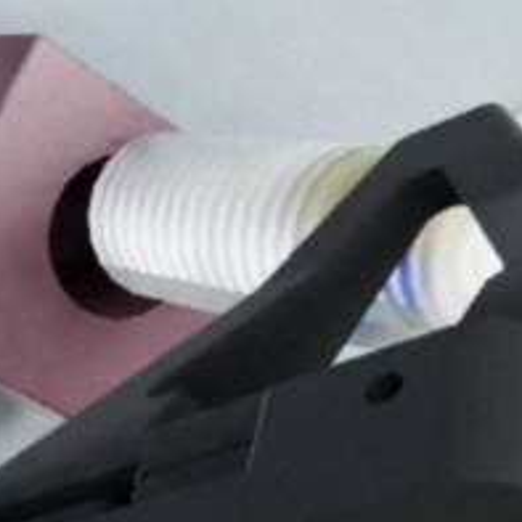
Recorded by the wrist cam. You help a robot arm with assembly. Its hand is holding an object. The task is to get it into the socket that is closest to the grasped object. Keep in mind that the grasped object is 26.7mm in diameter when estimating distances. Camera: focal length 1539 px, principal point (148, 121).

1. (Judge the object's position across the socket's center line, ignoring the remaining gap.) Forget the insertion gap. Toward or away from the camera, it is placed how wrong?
Too far away from the camera

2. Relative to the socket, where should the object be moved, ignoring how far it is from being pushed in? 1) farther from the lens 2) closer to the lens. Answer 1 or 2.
2

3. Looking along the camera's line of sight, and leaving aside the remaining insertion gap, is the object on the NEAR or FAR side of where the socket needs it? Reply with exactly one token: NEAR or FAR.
FAR

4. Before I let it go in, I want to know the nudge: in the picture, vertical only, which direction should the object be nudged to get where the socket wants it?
Down
